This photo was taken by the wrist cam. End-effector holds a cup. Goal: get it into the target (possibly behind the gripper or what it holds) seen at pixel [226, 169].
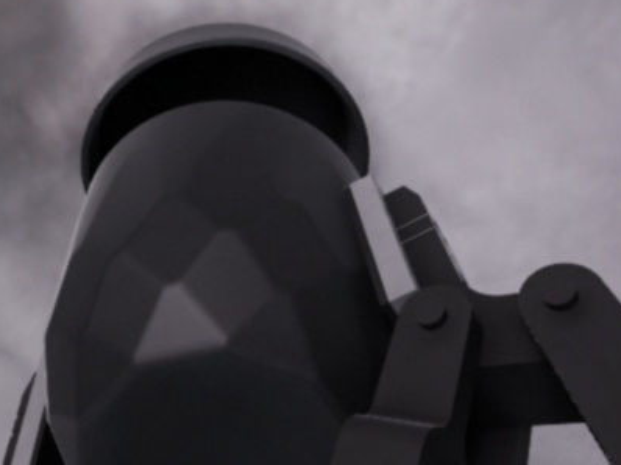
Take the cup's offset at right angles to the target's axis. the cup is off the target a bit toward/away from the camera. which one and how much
away, 5 mm

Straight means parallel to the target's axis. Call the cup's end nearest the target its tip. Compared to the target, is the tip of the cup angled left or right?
Right.

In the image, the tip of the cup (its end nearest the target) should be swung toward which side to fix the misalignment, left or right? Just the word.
left

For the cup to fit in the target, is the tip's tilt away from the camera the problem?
Yes

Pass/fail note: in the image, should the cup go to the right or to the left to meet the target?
To the right
